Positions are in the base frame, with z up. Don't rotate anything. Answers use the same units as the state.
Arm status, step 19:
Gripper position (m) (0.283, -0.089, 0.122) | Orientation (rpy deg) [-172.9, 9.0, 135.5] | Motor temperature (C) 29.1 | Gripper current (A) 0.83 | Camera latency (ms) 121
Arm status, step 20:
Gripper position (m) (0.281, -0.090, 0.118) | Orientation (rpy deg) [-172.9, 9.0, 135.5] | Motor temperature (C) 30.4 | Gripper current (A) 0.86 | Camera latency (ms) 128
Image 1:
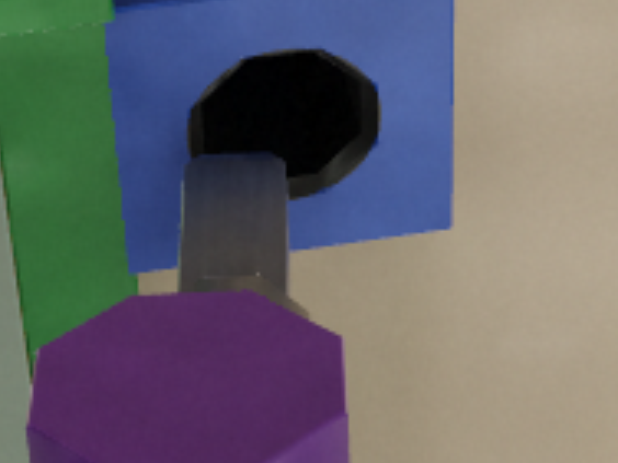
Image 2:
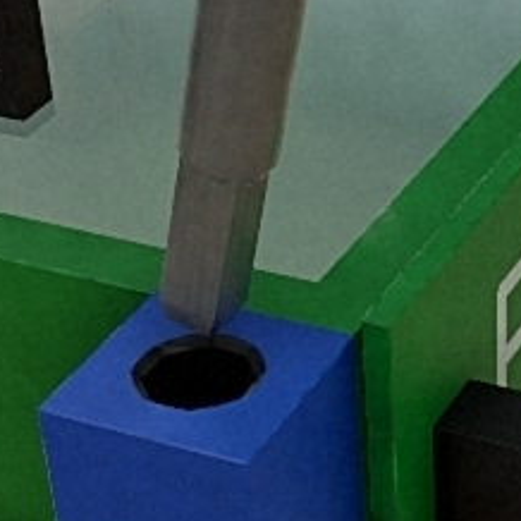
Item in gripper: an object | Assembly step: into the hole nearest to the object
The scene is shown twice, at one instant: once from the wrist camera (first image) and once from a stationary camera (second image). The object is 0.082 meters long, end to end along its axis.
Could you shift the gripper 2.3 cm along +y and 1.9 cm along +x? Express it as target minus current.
(0.019, 0.023, 0.000)

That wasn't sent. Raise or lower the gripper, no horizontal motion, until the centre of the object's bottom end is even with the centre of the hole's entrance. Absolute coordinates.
(0.281, -0.090, 0.114)
